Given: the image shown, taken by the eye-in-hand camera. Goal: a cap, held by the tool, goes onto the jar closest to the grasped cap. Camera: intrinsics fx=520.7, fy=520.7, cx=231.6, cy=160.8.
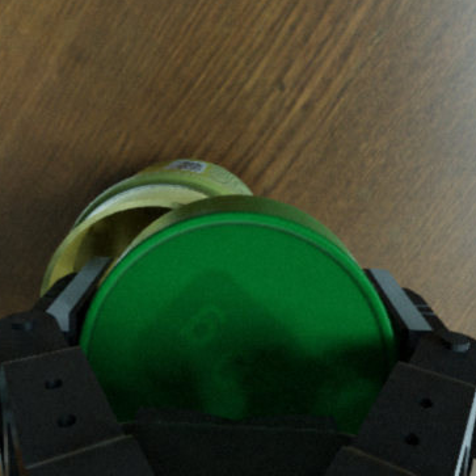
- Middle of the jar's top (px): (154, 313)
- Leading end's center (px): (237, 330)
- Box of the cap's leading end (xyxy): [101, 195, 373, 462]
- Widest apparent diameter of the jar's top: 234 px
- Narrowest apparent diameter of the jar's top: 219 px
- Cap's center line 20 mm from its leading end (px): (236, 366)
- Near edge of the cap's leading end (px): (267, 197)
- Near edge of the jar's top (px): (178, 201)
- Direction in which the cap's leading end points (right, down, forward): [0.02, -0.06, 1.00]
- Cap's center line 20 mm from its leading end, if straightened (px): (235, 372)
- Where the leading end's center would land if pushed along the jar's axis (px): (237, 318)
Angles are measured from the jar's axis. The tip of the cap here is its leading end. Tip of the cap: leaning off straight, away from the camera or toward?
Away
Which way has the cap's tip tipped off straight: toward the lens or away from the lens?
Away from the lens, by 4°.
